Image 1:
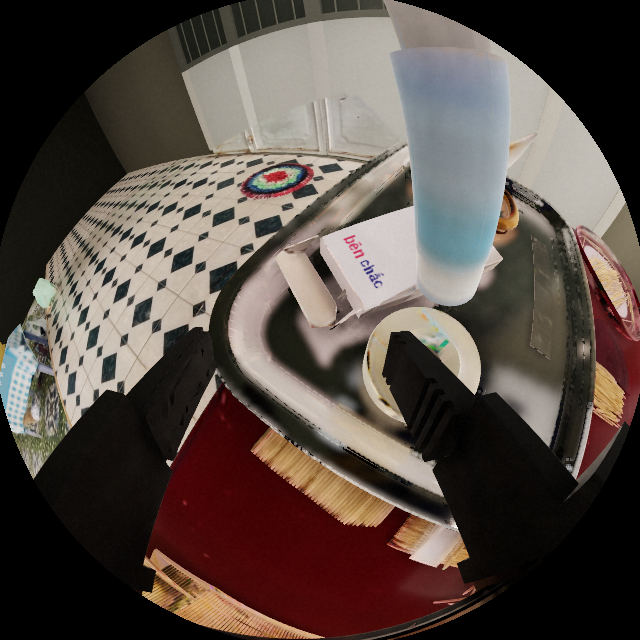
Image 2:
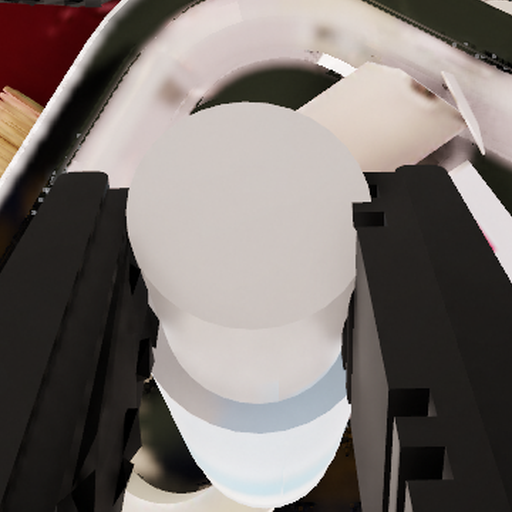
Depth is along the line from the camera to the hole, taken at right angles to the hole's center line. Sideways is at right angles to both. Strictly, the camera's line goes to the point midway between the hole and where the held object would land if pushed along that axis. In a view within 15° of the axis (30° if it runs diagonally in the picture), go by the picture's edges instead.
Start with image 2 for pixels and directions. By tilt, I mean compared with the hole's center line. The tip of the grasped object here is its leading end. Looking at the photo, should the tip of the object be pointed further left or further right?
It should be pointed further right.
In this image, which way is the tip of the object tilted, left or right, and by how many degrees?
Left, 4 degrees
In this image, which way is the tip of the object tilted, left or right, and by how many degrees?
Left, 4 degrees
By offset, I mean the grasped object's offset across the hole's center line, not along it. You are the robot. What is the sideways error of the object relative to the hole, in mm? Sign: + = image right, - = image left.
+19 mm
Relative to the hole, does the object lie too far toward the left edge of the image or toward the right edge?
It lies too far toward the right edge.
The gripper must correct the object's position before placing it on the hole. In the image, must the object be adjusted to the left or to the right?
To the left
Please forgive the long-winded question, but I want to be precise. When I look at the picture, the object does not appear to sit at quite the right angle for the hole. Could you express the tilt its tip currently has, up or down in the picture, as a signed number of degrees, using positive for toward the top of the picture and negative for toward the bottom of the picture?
-13°
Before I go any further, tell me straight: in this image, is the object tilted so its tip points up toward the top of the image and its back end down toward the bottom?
No
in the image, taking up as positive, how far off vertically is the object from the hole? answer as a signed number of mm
-1 mm
